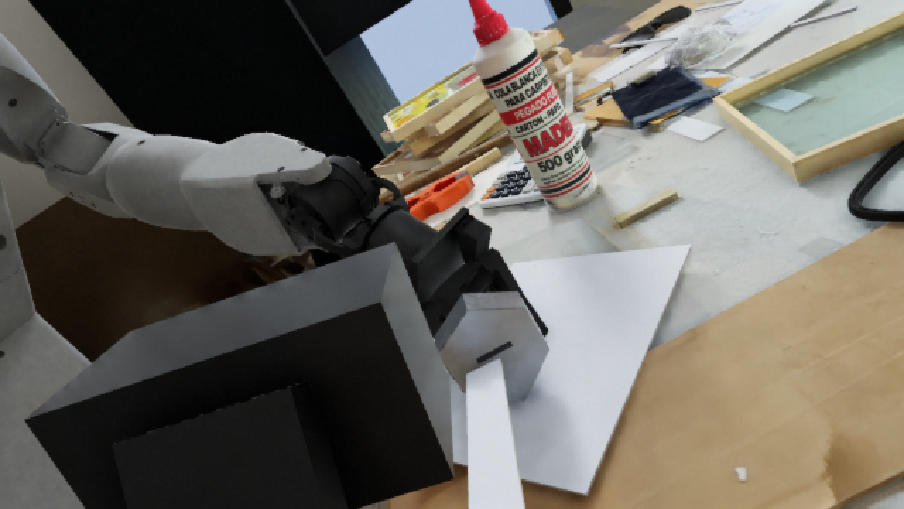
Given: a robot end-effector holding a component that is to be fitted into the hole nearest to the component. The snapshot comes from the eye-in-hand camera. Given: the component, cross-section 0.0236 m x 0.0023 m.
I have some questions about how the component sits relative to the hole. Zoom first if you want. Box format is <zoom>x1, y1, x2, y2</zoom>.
<zoom>390, 330, 560, 500</zoom>
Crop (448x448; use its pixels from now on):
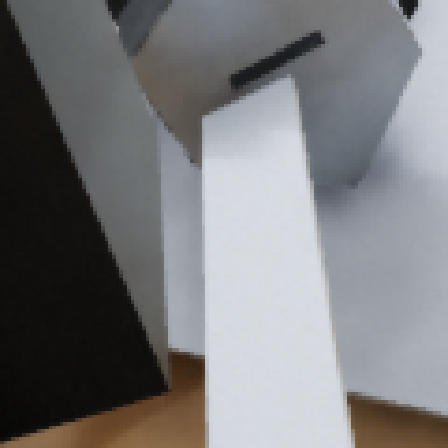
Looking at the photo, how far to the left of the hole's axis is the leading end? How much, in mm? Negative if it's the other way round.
+9.1
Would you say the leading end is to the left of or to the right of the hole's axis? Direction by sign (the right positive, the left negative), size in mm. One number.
-9.1
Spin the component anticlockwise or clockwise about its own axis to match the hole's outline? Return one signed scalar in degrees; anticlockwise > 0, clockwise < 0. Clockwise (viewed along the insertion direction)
+1
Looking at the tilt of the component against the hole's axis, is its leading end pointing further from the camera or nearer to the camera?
further
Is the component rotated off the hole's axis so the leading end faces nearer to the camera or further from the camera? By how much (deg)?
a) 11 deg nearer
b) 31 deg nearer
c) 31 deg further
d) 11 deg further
d
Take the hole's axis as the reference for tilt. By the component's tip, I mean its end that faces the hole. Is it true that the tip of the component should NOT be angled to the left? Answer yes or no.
no
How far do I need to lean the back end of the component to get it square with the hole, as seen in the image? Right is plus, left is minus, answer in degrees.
5°
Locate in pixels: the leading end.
(248,100)
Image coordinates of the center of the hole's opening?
(275,60)
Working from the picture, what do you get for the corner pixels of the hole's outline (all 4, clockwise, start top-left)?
(225,78), (318,29), (326,42), (234,91)
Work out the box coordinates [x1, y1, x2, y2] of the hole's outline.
[225, 29, 326, 91]
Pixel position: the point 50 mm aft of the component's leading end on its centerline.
(258,211)
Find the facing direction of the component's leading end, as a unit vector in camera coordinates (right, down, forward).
[0.02, -0.25, 0.97]
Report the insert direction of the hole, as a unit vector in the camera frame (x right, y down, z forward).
[-0.11, -0.40, 0.91]
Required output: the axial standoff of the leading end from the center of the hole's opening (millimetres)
13.1 mm
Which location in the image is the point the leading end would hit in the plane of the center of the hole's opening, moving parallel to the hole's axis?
(239,69)
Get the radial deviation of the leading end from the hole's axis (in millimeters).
9.1 mm
